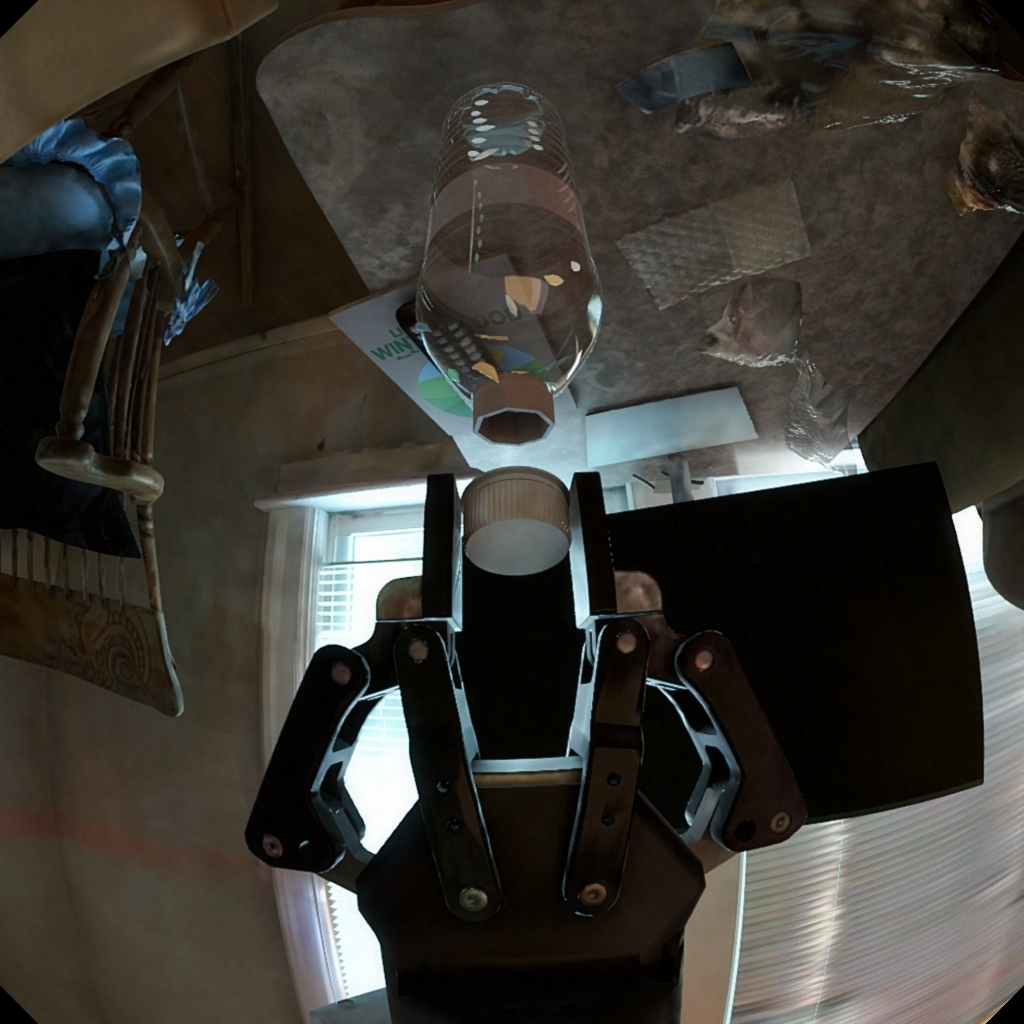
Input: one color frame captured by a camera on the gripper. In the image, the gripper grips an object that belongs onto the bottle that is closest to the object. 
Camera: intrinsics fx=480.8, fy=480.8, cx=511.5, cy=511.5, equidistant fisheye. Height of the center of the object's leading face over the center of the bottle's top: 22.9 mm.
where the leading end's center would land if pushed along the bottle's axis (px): [513, 429]
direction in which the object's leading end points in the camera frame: [-0.03, -0.79, 0.61]
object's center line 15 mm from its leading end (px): [517, 547]
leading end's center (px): [515, 502]
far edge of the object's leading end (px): [516, 533]
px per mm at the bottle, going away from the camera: 1.6
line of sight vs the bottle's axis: 61 degrees
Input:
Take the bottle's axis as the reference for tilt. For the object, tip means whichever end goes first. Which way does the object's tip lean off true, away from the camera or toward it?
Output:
Away
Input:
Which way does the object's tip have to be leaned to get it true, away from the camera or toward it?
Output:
Toward
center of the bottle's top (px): [513, 428]
